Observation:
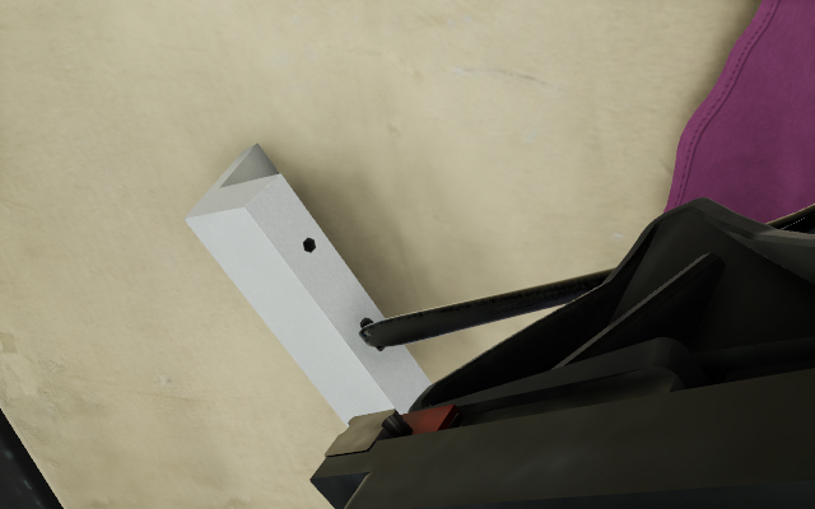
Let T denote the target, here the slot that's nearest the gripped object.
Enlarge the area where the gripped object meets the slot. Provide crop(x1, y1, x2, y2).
crop(320, 290, 460, 430)
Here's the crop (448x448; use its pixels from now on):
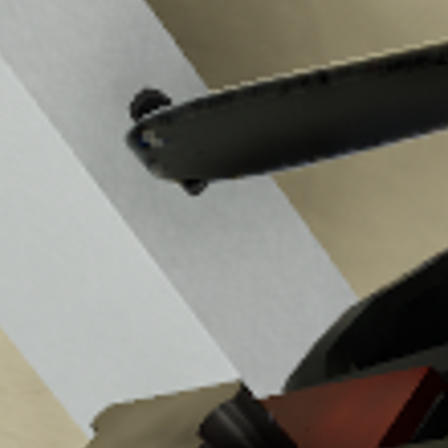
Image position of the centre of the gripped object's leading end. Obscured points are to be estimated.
(136, 156)
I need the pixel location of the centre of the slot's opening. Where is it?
(174, 139)
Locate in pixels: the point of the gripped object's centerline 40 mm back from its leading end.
(412, 85)
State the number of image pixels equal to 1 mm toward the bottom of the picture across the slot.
10.7
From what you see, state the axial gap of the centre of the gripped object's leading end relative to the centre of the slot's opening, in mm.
4.3 mm
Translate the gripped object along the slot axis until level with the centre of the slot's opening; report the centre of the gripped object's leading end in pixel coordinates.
(109, 155)
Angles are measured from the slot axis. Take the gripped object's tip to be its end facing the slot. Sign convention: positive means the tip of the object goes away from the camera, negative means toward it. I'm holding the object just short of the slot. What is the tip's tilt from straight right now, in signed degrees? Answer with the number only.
2
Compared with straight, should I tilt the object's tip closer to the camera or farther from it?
Closer to the camera.
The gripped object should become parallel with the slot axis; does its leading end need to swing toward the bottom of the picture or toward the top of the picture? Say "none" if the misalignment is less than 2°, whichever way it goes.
up
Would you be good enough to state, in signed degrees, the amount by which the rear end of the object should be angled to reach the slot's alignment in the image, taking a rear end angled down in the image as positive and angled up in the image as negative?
+9°
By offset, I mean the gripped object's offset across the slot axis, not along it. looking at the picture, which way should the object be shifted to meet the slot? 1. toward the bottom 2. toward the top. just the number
2
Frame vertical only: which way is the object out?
Toward the bottom
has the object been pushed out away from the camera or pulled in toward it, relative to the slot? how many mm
pulled in toward the camera, 7.3 mm
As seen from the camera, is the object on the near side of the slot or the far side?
near
